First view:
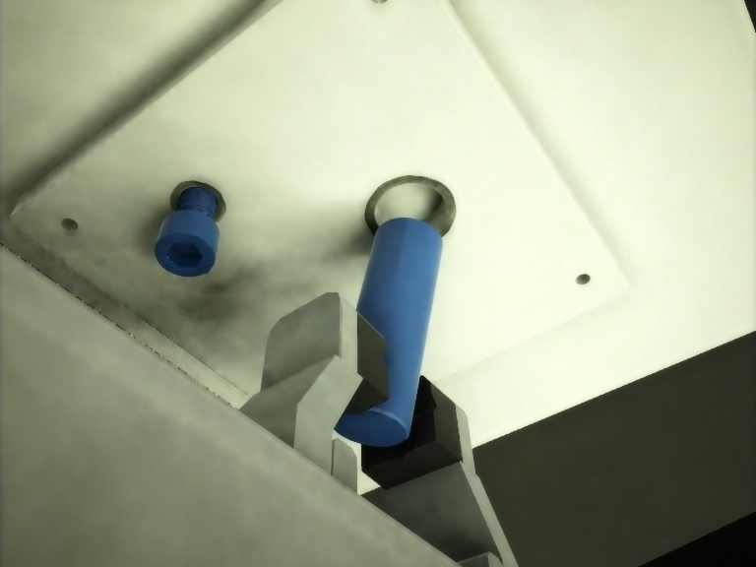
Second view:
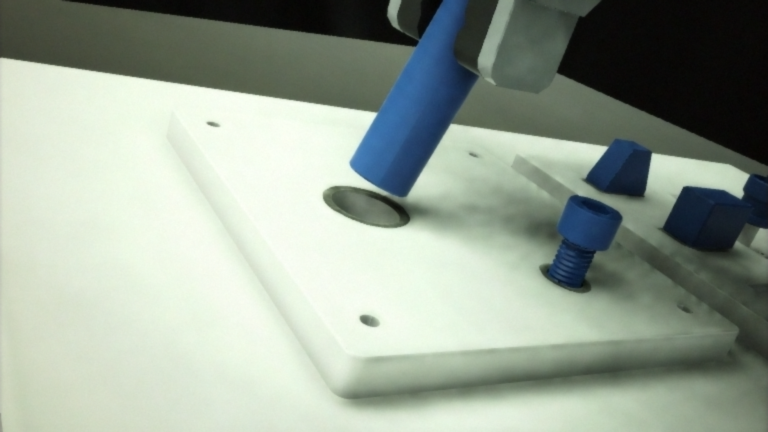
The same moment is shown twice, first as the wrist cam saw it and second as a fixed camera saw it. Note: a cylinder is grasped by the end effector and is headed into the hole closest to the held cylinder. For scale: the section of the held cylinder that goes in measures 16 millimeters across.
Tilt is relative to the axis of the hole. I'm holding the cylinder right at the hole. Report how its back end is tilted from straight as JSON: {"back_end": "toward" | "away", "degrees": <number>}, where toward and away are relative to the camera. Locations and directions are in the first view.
{"back_end": "away", "degrees": 8}

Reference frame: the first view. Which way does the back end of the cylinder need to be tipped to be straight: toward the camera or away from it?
The back end needs to be tipped toward the camera.

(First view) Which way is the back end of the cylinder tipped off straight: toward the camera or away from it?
The back end is tipped away from the camera.

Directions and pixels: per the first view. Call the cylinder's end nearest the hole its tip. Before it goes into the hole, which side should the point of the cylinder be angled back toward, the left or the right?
It should be angled back toward the left.

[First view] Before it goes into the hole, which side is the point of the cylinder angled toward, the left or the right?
It's angled toward the right.

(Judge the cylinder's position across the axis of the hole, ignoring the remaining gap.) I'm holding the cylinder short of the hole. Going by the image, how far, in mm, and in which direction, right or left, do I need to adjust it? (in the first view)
1 mm, right

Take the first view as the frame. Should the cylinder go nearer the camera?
Yes

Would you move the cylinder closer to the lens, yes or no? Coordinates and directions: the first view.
Yes

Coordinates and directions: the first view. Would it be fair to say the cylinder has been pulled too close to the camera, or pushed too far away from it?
pushed
